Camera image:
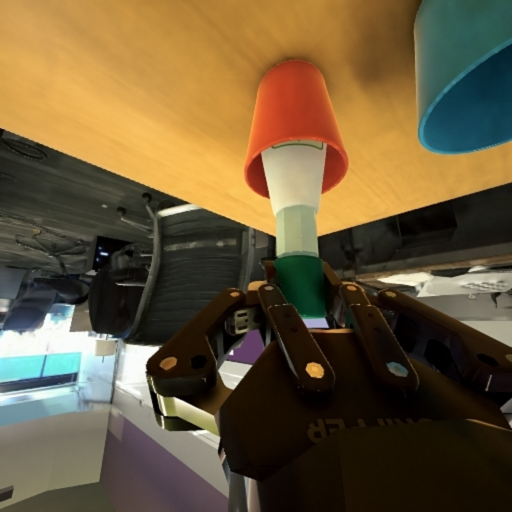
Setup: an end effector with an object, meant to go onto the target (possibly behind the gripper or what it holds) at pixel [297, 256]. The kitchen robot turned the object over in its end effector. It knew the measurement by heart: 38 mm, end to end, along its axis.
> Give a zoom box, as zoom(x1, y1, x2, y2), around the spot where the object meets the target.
zoom(230, 210, 340, 320)
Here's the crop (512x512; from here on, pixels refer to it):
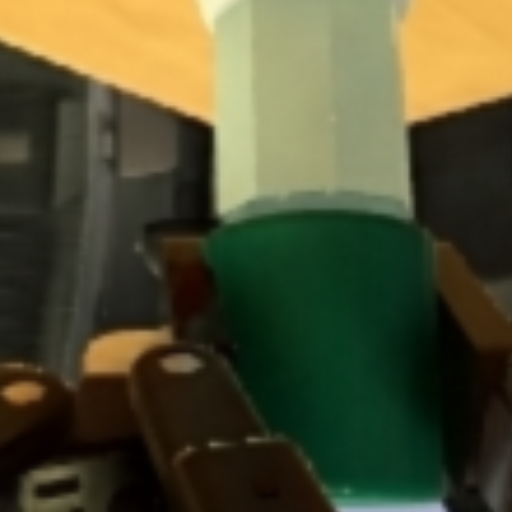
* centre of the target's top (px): (315, 218)
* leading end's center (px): (316, 239)
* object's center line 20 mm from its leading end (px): (319, 372)
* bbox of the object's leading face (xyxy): [201, 205, 435, 267]
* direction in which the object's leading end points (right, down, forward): [0.03, -0.96, 0.29]
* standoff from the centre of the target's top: 2.8 mm
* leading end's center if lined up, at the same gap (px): (315, 236)
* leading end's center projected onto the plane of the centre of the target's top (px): (315, 221)
